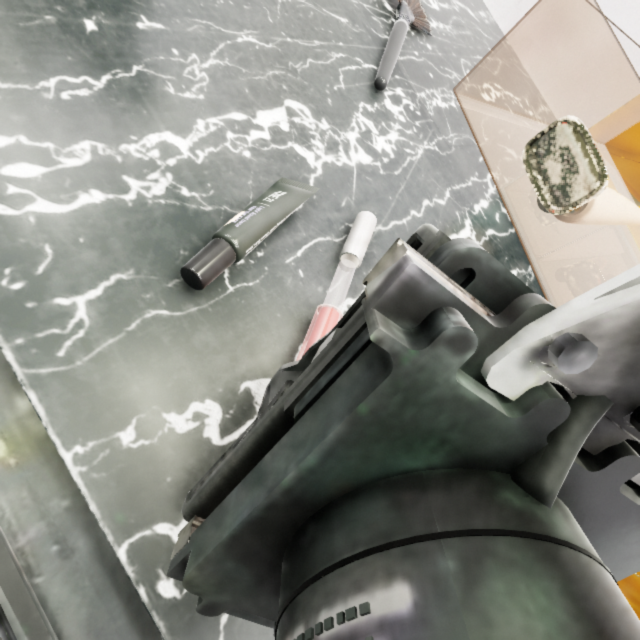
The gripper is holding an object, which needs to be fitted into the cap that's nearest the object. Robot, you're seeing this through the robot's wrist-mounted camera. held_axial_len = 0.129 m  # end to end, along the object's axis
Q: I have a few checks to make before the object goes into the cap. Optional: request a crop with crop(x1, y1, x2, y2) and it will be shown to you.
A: crop(290, 230, 390, 330)
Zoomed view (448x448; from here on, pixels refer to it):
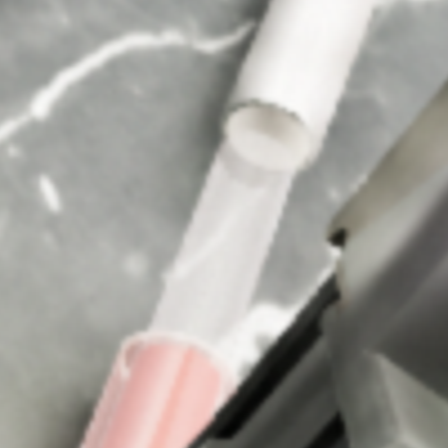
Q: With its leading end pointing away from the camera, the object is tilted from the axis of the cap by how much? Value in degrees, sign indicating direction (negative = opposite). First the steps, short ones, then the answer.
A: Leading end at (256, 161)
30 mm back along its center line: (193, 329)
If it were straight, that would be at (185, 333)
The difference has a component of 6.4 px toward the camera
At about 4.66 px/mm, that's 6.4 / 4.66 = 1.4 mm
Its tail end leans asin(1.4 / 30) = 3° that way, so its leading end points away from the camera
Final answer: 3
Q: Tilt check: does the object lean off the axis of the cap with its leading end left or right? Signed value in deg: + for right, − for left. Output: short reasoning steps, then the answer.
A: Leading end at (256, 161)
30 mm back along its center line: (193, 329)
If it were straight, that would be at (185, 333)
The difference has a component of 6.0 px right
At about 8.15 px/mm, that's 6.0 / 8.15 = 0.7 mm
Its tail end leans asin(0.7 / 30) = 1° that way, so its leading end points left
Final answer: -1
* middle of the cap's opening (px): (268, 138)
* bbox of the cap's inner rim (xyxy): [226, 105, 310, 169]
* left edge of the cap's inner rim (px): (227, 121)
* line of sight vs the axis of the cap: 48 degrees
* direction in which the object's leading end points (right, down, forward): [0.30, -0.77, 0.57]
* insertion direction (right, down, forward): [0.33, -0.78, 0.53]
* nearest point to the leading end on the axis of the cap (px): (253, 173)
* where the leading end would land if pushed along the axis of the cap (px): (271, 125)
